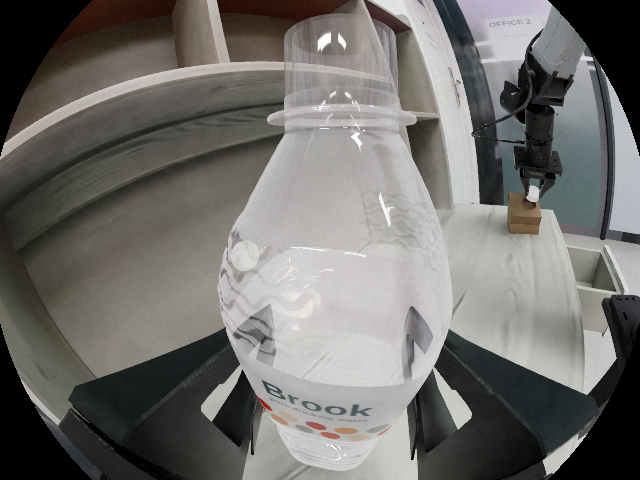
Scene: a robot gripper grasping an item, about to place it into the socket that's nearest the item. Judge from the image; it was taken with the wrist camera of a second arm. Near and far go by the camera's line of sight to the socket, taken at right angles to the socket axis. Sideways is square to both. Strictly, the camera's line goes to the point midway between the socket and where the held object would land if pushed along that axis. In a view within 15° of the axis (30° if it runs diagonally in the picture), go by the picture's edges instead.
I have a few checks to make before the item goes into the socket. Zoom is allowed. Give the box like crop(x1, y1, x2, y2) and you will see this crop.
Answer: crop(480, 140, 580, 240)
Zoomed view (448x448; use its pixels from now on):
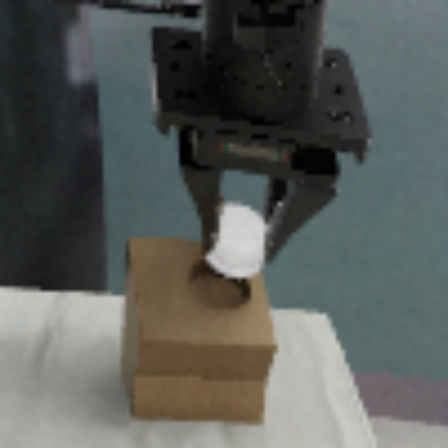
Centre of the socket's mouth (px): (219, 284)
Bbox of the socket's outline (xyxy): [187, 258, 250, 311]
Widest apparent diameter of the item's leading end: 60 px
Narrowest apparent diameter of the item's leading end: 43 px
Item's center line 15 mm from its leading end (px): (237, 232)
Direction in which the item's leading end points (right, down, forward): [0.49, 0.58, 0.65]
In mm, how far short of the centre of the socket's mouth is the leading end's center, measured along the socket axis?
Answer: Unclear at this size: roughly 0 to 37 mm. A closer look would settle it.
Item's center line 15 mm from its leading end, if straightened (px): (237, 232)
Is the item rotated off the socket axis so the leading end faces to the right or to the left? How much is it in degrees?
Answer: Left, 0.3°
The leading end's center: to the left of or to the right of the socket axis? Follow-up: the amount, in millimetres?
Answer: Unclear from this view: somewhere between 0 mm and 11 mm right. I'd look again from closer, or from another side.
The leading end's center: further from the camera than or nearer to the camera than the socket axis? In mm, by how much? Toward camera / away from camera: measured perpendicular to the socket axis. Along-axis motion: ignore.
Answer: Hard to tell from this view: probably between 1 mm further and 15 mm further. I'd look again from closer, or from another side.
